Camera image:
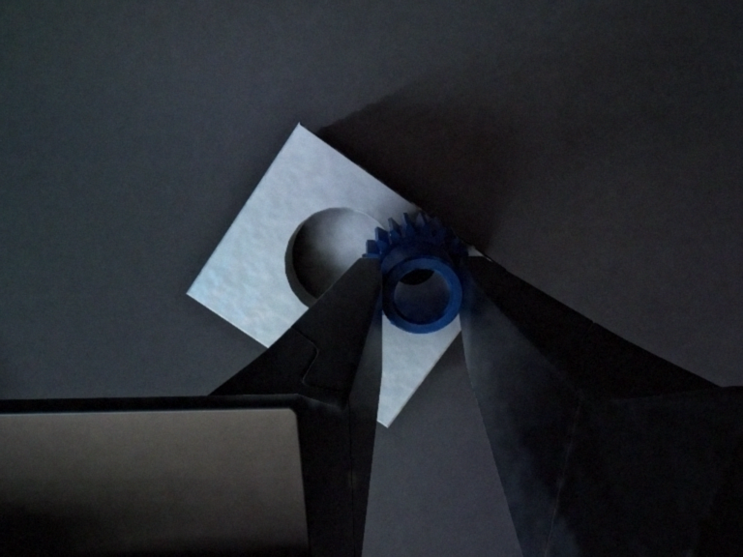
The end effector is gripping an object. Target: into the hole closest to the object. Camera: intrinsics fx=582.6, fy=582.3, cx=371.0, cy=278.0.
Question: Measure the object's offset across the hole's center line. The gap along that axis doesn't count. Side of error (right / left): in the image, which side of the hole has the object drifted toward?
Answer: Right
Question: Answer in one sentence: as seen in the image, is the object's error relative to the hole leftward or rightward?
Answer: Its error is rightward.
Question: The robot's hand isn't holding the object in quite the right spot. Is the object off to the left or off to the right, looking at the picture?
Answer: It's off to the right.
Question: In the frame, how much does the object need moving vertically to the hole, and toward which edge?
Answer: 0.7 mm, toward the bottom edge
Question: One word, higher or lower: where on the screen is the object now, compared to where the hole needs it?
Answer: higher
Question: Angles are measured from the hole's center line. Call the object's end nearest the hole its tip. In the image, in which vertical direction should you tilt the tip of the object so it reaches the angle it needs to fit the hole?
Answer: Down
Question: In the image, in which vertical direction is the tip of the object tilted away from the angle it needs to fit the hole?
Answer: Up
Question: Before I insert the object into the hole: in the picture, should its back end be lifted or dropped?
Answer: Lifted
